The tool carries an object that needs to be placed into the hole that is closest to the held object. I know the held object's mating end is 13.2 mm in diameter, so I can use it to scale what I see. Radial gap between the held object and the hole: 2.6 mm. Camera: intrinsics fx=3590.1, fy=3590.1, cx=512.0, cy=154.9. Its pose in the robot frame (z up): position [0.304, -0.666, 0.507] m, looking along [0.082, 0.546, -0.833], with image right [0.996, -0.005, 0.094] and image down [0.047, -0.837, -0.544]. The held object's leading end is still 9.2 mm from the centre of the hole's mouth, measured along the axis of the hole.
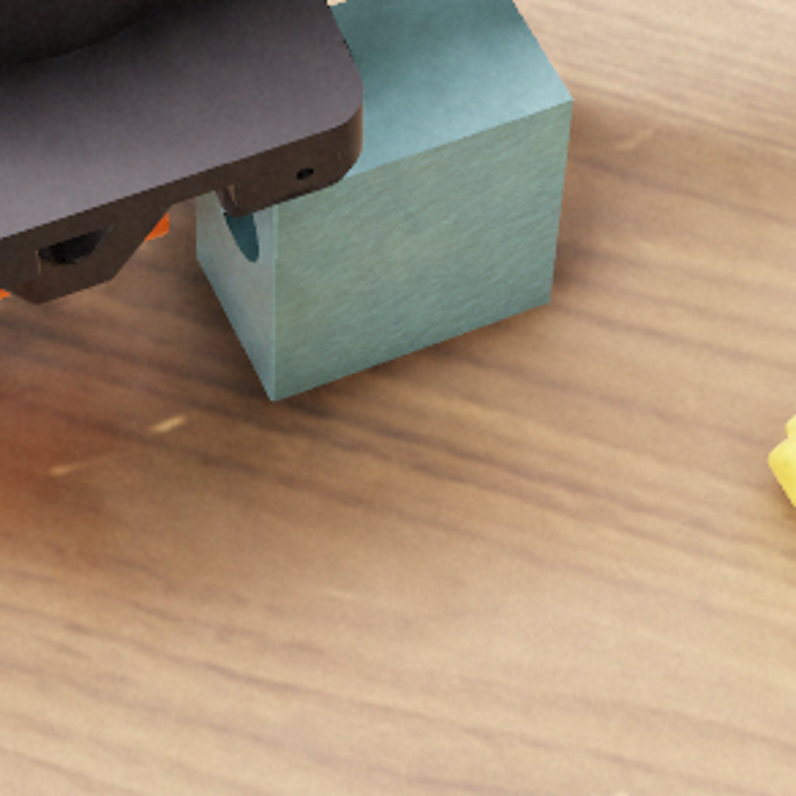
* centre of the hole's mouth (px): (235, 206)
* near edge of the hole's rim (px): (248, 202)
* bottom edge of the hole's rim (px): (254, 263)
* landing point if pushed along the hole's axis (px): (213, 185)
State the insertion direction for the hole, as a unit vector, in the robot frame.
[0.91, 0.42, 0.00]
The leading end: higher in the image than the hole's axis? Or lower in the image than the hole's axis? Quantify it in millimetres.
4.2 mm higher
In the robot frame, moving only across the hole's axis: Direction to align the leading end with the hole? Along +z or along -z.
+z
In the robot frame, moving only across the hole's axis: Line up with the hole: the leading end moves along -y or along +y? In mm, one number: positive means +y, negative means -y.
-7.5
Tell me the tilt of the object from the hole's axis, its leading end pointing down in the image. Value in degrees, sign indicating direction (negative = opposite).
2
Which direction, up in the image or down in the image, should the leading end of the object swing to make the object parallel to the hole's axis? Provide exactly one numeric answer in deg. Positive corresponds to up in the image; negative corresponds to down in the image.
2
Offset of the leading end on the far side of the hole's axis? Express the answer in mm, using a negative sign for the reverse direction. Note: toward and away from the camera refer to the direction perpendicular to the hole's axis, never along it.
9.4
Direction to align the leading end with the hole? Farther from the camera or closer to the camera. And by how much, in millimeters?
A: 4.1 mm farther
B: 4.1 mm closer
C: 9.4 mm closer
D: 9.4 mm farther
C
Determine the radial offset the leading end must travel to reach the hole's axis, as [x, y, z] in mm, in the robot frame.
[3.5, -7.5, 6.1]
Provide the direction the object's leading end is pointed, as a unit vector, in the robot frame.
[0.91, 0.41, -0.03]
